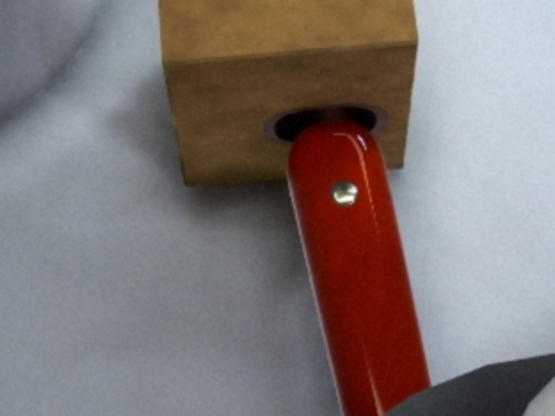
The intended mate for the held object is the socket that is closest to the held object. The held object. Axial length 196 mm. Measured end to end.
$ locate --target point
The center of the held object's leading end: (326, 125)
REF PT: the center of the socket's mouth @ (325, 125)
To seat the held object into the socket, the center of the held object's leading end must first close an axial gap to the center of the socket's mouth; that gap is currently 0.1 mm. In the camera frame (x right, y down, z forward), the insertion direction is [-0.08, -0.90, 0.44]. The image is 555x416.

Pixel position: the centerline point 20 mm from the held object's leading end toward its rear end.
(347, 224)
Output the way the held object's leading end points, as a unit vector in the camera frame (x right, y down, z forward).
[-0.17, -0.88, 0.45]
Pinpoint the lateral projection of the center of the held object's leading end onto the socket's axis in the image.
(325, 125)
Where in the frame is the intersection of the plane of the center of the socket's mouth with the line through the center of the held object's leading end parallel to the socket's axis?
(326, 125)
